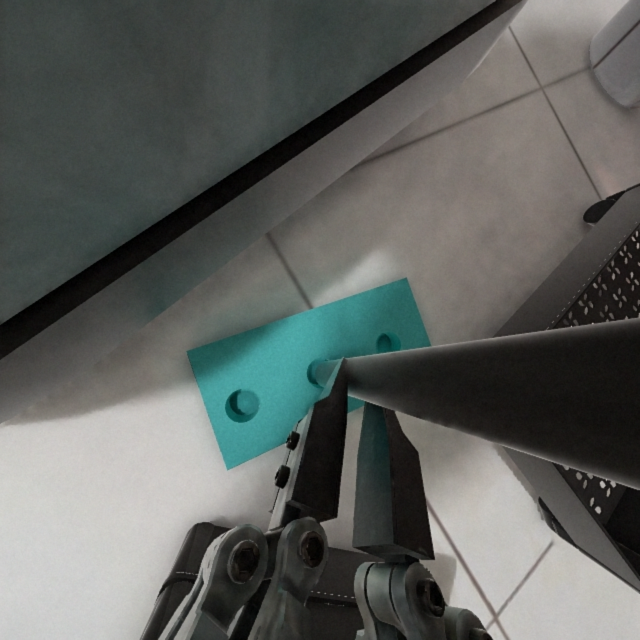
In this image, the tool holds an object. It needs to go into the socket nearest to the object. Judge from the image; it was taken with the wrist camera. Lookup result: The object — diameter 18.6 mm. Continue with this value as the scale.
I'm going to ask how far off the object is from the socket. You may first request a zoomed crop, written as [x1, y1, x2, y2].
[280, 310, 380, 410]
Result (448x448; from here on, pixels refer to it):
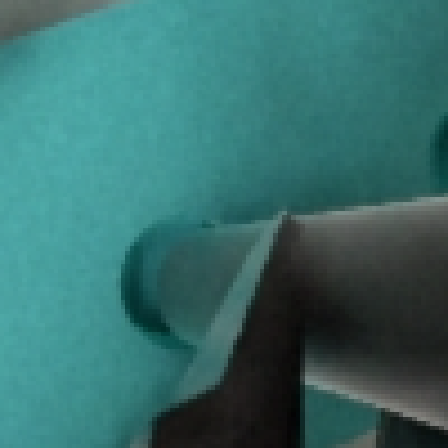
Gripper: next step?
Tilt the object's back end 7° toward the bottom of the picture, pivoting on its leading end. Shift the object 3 mm to the left. Then push it straight in.
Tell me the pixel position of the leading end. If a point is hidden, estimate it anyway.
(213, 288)
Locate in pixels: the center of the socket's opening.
(187, 282)
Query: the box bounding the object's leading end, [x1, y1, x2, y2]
[155, 228, 268, 349]
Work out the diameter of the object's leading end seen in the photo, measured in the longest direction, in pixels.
121
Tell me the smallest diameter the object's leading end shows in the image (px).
112
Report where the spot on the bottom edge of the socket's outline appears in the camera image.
(187, 351)
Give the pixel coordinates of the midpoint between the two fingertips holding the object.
(350, 260)
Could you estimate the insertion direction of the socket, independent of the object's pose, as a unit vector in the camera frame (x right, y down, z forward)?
[-0.21, 0.09, 0.97]
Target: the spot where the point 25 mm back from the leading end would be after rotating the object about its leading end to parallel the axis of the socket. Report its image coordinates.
(258, 317)
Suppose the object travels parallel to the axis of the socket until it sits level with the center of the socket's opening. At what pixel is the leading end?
(205, 283)
